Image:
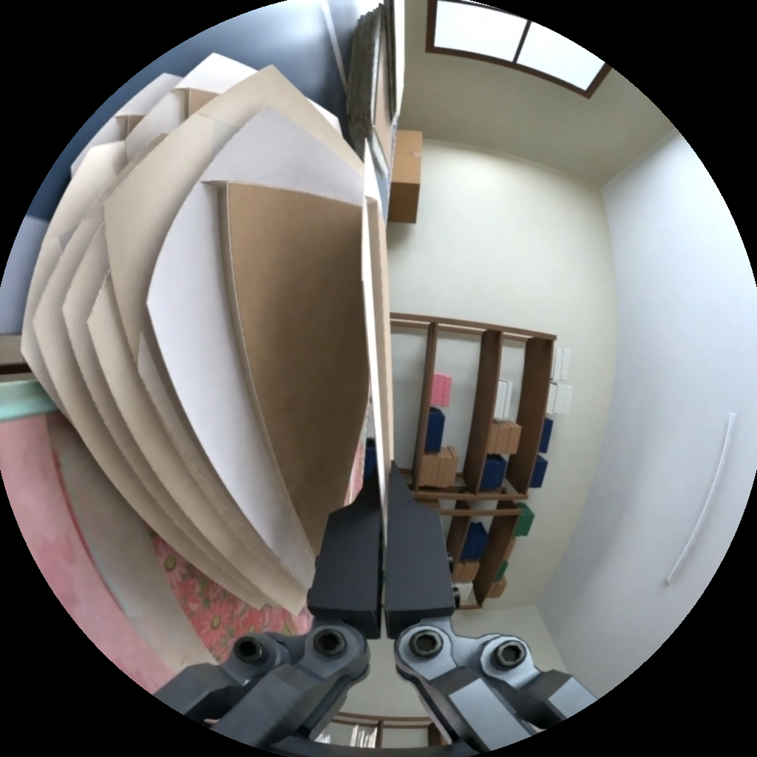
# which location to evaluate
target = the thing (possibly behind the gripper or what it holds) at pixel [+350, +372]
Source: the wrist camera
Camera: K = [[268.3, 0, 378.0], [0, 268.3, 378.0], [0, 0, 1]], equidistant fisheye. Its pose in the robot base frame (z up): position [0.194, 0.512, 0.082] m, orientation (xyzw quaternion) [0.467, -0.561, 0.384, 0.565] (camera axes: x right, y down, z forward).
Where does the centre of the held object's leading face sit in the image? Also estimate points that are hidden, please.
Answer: (386, 372)
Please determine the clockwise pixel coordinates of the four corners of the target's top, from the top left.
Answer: (227, 177), (375, 209), (368, 399), (328, 580)
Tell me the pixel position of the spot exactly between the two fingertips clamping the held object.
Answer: (386, 461)
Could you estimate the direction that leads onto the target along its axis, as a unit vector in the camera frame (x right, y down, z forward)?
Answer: [-0.99, -0.10, 0.07]
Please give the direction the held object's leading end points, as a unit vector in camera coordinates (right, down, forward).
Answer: [-1.00, 0.03, 0.06]
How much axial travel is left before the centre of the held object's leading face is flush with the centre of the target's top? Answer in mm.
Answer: 19 mm
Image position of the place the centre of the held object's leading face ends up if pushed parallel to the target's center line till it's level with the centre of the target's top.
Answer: (355, 369)
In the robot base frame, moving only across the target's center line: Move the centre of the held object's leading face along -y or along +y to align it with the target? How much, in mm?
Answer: +y, 16 mm
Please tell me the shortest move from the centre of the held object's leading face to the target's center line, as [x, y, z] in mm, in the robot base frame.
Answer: [2.3, 16.0, 0.0]
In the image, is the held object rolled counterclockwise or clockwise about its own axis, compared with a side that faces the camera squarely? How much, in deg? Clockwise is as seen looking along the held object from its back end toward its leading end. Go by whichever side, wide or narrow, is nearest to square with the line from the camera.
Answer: Counterclockwise, 30 degrees
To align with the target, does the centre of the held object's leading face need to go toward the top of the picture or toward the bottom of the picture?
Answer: Down
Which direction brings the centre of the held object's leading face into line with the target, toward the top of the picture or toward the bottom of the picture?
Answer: Down
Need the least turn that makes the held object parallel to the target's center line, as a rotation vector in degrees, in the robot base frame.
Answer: [-2, -7, 0]
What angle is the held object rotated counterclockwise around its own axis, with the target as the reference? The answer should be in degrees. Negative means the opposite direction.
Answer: -2
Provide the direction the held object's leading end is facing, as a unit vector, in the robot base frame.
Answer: [-0.12, 0.04, -0.99]
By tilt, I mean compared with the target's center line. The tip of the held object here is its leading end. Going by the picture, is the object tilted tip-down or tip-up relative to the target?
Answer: tip-down
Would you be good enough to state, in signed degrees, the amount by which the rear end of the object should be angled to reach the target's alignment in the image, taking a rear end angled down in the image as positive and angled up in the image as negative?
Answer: +7°
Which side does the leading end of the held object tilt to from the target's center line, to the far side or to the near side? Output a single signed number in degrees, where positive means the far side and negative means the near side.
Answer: -1
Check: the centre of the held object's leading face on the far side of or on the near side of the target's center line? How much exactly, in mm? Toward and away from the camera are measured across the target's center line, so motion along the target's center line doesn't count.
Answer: Can't tell exactly from this view: probably between 12 mm to the far side and 27 mm to the far side. A closer look or another angle would help.
